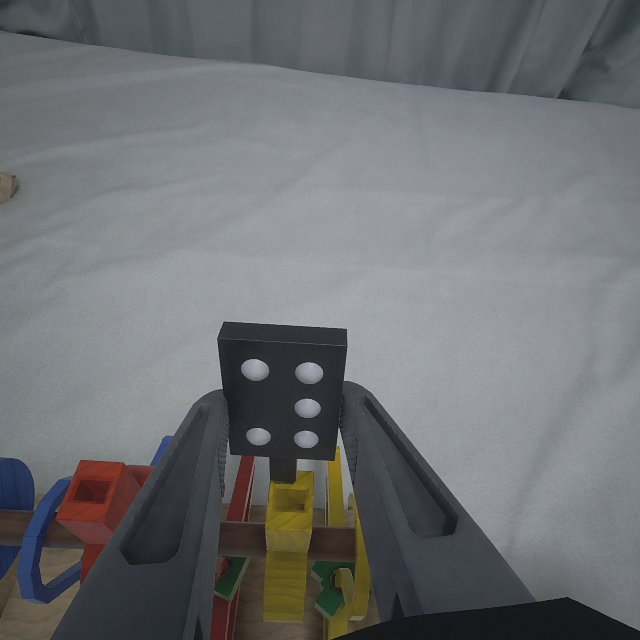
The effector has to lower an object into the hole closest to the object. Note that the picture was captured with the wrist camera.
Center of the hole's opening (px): (290, 498)
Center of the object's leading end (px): (283, 479)
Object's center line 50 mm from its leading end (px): (283, 355)
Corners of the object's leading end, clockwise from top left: (273, 473), (295, 474), (294, 486), (271, 484)
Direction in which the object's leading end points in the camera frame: [-0.05, 0.82, 0.57]
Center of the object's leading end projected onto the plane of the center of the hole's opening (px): (283, 482)
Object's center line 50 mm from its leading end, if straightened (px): (284, 394)

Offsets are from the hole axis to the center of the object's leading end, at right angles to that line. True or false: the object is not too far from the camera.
False

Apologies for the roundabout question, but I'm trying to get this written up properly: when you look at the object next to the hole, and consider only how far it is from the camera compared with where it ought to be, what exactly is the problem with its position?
It's too far from the camera

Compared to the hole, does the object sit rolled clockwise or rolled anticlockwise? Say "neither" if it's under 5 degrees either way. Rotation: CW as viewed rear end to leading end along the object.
neither

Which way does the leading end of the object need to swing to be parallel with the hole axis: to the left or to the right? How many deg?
Left, 1 degree

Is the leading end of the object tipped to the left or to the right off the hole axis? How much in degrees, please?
Right, 1 degree

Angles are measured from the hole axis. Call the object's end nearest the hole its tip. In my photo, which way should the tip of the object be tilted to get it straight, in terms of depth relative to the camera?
Away from the camera

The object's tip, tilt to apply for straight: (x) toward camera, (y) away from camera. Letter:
y

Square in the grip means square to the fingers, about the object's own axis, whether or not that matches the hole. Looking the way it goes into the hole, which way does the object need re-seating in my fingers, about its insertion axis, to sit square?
Counterclockwise
